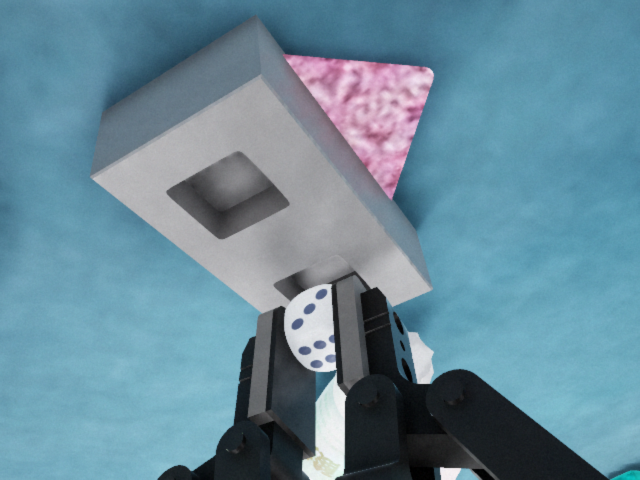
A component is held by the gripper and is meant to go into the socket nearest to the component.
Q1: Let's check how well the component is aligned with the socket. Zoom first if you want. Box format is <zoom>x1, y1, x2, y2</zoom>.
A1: <zoom>230, 200, 430, 400</zoom>
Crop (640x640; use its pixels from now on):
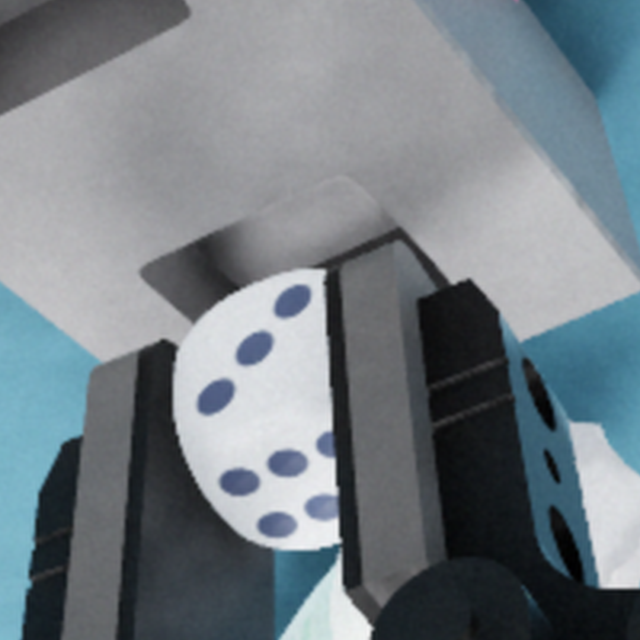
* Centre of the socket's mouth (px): (300, 281)
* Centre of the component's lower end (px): (298, 338)
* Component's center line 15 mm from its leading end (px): (307, 460)
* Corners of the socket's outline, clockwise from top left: (131, 270), (347, 169), (461, 291), (258, 380)
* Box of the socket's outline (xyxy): [131, 169, 461, 380]
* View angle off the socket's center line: 53°
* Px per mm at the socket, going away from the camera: 6.3
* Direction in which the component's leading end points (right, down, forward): [-0.04, -0.62, 0.79]
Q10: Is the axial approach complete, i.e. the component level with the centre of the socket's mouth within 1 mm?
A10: No
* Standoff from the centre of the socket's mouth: 8.7 mm
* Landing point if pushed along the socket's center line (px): (288, 264)
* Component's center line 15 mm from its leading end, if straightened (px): (319, 477)
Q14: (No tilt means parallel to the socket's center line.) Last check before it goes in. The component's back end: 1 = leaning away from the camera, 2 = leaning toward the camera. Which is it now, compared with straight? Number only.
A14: 2
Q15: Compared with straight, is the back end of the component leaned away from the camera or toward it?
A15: Toward the camera
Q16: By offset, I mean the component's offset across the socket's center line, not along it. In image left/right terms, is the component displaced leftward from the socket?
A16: Yes
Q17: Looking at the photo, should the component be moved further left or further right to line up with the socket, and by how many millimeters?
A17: Further right, 0.9 mm
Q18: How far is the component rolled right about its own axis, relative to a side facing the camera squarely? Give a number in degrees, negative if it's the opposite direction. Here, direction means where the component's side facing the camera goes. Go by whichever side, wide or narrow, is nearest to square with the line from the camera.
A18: -26
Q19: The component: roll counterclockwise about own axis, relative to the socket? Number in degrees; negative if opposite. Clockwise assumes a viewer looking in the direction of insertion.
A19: -2
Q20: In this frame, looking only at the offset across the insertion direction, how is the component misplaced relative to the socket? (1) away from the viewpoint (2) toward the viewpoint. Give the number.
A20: 2
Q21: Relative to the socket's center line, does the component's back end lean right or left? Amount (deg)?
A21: Left, 3°
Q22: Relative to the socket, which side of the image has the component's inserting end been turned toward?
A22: Right
